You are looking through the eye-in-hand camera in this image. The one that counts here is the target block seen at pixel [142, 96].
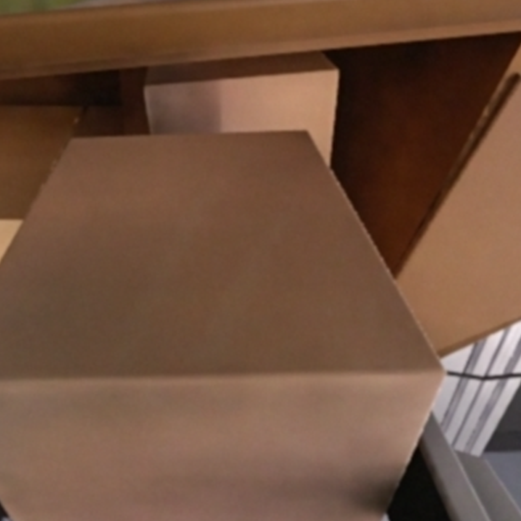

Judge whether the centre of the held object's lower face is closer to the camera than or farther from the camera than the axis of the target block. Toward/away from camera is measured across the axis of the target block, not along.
closer

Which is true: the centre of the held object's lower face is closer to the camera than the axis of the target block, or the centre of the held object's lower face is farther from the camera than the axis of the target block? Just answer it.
closer

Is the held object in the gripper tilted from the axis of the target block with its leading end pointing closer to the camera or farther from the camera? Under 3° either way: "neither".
neither

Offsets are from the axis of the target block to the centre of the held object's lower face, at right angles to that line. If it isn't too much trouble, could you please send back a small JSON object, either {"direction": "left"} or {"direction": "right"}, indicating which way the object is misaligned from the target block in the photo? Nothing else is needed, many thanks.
{"direction": "right"}

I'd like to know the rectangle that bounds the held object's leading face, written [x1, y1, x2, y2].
[70, 127, 311, 295]

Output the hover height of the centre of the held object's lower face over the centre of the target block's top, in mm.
86.6 mm

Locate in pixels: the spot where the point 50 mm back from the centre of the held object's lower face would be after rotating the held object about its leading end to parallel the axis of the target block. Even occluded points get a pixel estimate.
(201, 437)
